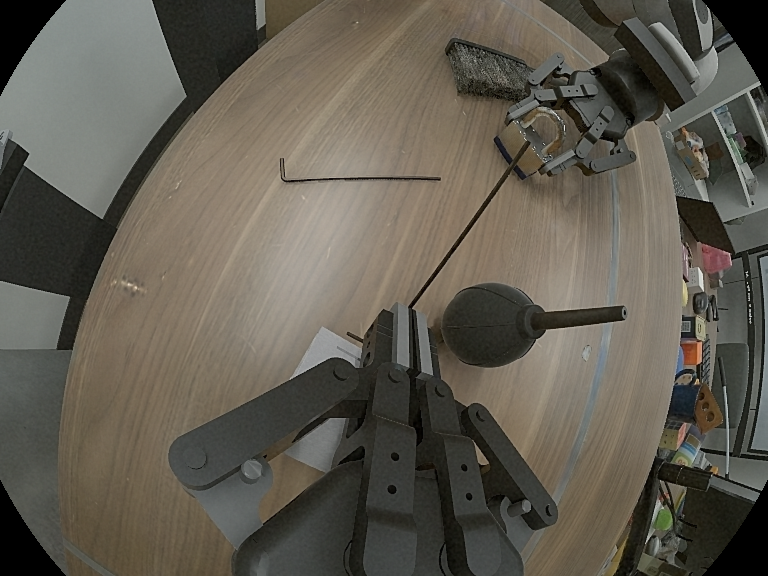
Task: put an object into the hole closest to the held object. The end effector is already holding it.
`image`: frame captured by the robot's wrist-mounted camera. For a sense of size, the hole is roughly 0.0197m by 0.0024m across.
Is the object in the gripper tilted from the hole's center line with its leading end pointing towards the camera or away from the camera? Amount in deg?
Away, 14 deg

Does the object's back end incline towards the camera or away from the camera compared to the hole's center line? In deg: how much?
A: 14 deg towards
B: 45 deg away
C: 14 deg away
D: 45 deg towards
A

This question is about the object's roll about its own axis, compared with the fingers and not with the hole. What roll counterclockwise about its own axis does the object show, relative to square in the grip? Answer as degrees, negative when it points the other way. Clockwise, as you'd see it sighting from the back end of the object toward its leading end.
-6

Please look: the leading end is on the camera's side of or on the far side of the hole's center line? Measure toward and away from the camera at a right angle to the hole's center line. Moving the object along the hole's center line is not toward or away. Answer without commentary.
Far side

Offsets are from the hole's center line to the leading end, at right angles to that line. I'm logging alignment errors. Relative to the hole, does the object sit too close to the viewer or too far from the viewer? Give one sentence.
It sits too far from the viewer.
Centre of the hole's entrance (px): [353, 356]
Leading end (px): [362, 342]
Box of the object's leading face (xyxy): [345, 333, 378, 351]
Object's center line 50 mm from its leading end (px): [413, 268]
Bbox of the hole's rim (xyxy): [336, 345, 370, 366]
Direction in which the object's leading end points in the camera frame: [-0.47, 0.71, 0.52]
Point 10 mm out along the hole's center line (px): [363, 342]
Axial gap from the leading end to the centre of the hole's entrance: 8.0 mm
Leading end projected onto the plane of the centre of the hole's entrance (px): [354, 353]
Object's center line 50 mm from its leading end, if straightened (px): [418, 261]
